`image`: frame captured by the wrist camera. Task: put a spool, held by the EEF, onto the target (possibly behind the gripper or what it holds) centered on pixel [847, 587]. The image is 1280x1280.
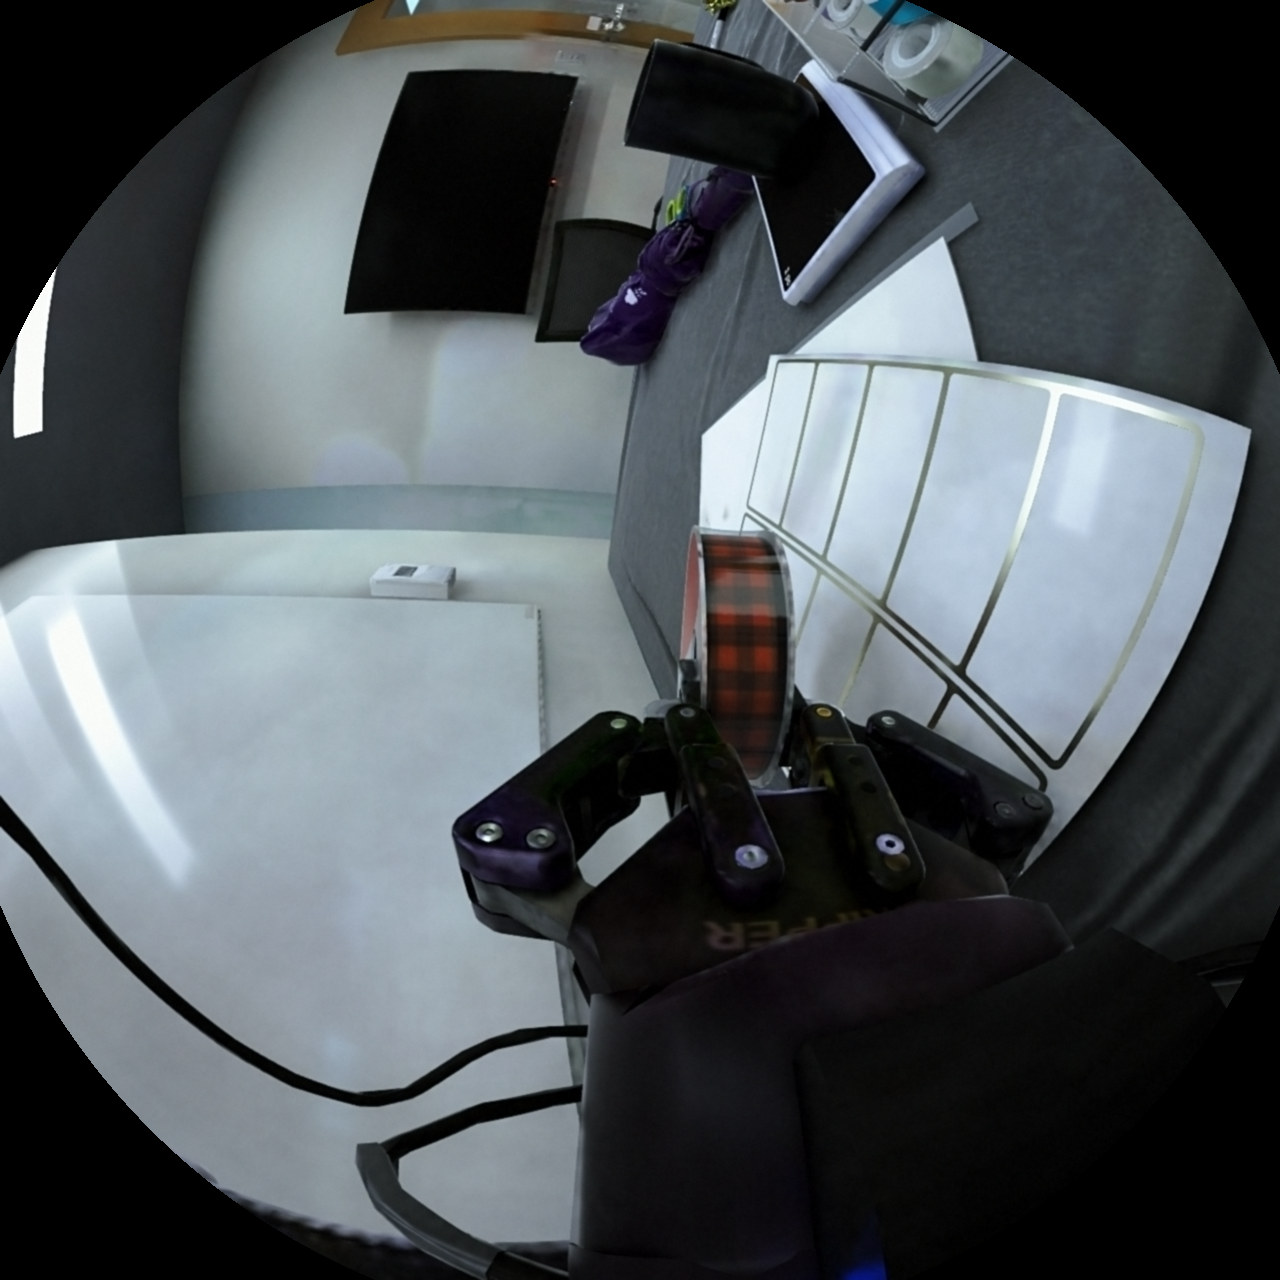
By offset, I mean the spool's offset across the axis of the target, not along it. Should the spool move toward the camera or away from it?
away
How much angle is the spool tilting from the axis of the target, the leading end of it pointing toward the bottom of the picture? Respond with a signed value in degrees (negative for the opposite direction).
-1
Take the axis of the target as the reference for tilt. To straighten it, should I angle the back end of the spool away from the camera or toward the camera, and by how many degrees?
Toward the camera, 15 degrees
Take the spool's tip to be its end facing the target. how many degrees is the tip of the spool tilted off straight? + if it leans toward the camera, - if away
+15°
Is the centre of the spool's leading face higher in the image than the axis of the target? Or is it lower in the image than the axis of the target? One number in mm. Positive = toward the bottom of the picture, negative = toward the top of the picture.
+32
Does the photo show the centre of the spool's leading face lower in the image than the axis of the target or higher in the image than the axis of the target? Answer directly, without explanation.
lower
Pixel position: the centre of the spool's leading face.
(760, 658)
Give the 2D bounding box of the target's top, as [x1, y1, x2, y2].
[705, 354, 1251, 989]
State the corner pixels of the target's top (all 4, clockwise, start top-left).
(768, 354), (1251, 428), (896, 989), (705, 638)
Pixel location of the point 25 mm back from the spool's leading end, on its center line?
(696, 656)
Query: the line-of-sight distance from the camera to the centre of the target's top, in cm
22.5 cm
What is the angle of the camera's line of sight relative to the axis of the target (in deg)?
52°
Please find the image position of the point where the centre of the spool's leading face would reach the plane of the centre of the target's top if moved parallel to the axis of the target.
(860, 661)
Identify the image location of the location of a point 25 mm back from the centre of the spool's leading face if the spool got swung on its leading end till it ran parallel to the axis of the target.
(700, 656)
